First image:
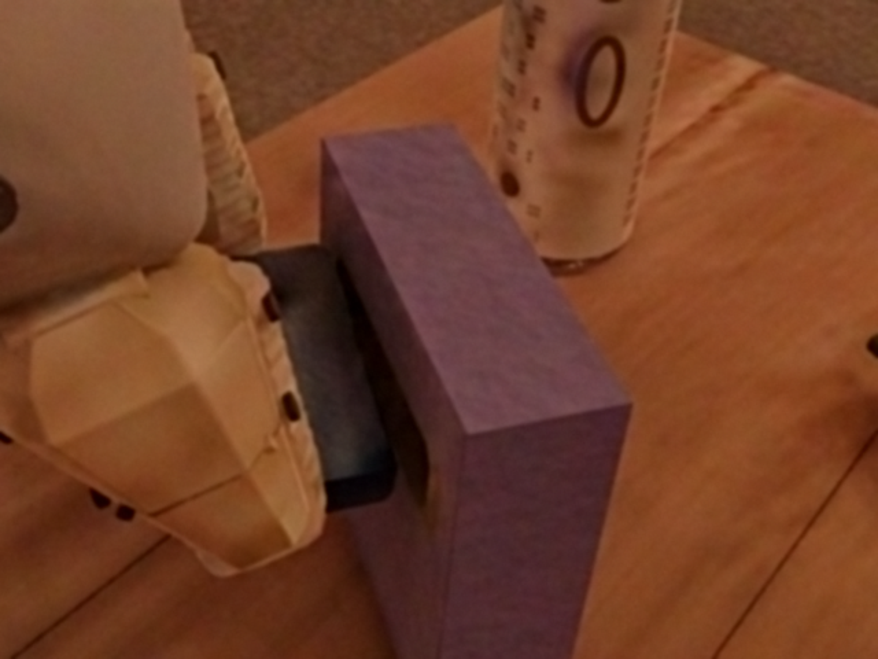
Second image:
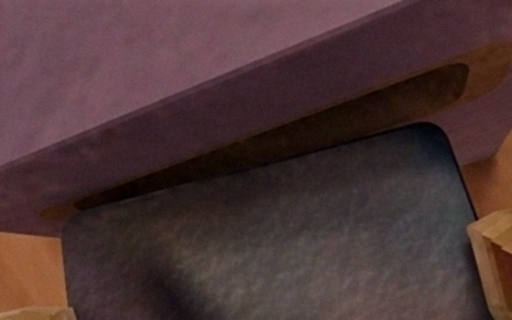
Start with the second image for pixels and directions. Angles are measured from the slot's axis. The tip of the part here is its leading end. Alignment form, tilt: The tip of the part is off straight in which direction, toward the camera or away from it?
The tip is off straight by 1.9° toward the camera.
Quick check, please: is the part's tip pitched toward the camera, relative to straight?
Yes
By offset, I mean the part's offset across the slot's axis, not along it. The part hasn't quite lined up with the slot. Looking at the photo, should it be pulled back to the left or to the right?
It should be pulled back to the right.
